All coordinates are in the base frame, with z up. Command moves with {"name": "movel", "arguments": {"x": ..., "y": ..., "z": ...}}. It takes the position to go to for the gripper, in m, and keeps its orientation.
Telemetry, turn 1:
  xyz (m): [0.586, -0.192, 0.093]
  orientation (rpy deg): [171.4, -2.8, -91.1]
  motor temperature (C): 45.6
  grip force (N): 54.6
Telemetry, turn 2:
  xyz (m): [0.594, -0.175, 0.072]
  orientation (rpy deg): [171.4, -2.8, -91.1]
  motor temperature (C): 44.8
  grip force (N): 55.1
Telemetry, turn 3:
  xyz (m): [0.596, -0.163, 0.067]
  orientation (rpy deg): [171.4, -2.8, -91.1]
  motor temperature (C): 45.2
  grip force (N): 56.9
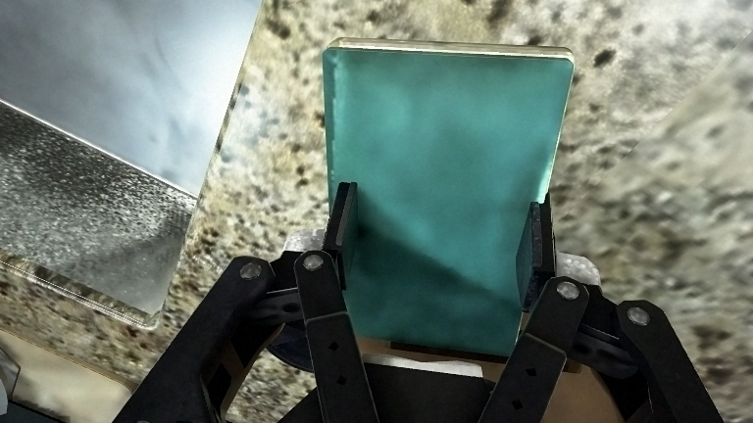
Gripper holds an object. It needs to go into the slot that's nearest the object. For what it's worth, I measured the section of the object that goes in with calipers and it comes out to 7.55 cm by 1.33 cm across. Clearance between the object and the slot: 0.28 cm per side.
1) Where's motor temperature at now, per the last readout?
45.2 C

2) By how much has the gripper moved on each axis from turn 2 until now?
[0.002, 0.012, -0.005]
